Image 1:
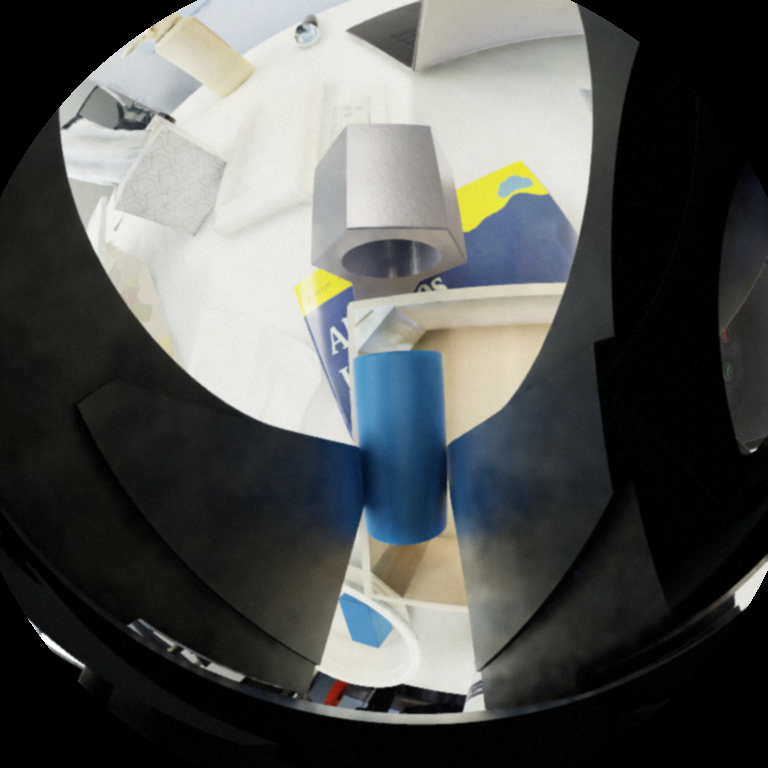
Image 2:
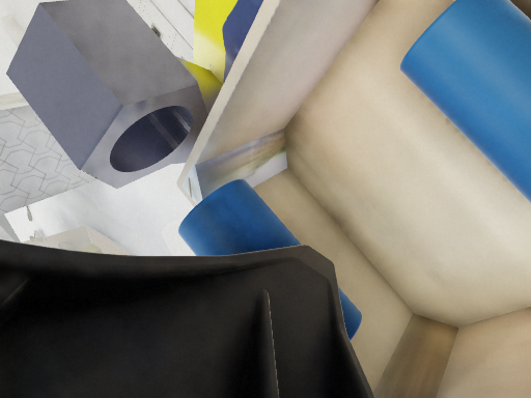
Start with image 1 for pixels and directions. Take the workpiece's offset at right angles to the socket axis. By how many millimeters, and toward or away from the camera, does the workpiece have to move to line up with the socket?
1.9 mm toward the camera.

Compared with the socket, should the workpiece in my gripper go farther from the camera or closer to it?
It should go closer to the camera.
